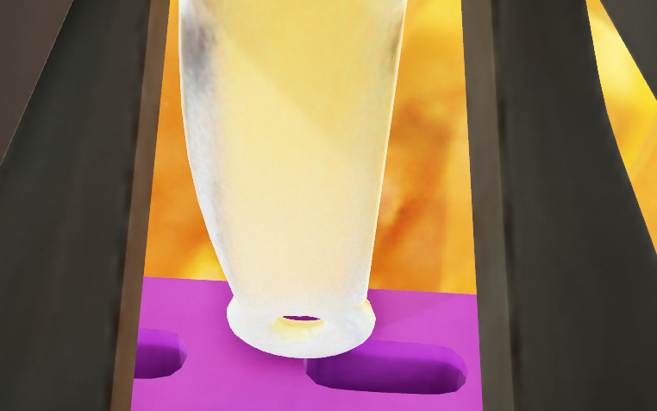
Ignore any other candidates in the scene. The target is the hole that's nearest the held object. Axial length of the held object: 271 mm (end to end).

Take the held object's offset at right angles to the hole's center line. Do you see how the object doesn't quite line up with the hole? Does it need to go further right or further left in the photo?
It needs to go further right.

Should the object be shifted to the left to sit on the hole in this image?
No

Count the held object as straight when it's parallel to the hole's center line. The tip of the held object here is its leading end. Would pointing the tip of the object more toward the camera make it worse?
No

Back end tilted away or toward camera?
toward

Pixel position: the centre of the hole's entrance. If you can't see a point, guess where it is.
[385, 366]

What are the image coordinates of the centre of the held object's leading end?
[300, 349]

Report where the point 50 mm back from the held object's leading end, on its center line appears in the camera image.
[303, 156]

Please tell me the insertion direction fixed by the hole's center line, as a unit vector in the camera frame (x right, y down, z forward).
[-0.04, 0.77, 0.63]

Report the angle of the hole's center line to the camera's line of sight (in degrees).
37 degrees

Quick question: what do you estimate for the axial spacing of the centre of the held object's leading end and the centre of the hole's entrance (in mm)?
3 mm

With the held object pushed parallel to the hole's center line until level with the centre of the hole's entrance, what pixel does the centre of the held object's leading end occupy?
[300, 362]

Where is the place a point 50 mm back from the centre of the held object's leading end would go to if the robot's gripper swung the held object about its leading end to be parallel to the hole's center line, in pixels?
[310, 97]

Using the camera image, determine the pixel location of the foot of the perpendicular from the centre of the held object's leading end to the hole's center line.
[387, 353]
